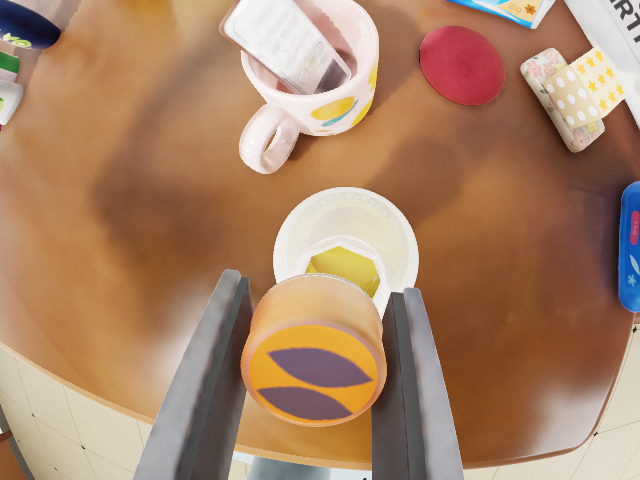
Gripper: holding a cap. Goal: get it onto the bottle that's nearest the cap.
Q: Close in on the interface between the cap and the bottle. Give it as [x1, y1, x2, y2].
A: [190, 190, 450, 450]
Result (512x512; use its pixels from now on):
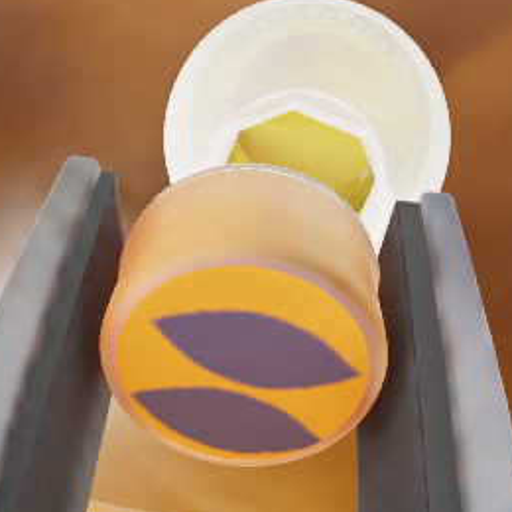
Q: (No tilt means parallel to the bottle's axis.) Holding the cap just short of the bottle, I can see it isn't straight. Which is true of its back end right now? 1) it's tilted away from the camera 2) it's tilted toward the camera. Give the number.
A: 1
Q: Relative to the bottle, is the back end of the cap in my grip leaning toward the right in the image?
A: Yes
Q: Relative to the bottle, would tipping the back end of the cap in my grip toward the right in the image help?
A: No
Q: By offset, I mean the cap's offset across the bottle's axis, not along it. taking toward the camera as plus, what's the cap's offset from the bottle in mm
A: -10.4 mm
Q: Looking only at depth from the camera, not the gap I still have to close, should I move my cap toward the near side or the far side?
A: Toward the near side.
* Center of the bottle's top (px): [292, 203]
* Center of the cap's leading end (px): [249, 281]
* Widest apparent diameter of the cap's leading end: 253 px
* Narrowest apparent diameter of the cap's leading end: 215 px
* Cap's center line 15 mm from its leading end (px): [243, 347]
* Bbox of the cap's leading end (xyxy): [124, 162, 377, 378]
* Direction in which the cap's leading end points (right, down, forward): [0.04, -0.24, 0.97]
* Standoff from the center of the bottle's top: 5.7 mm
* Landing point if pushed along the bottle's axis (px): [254, 266]
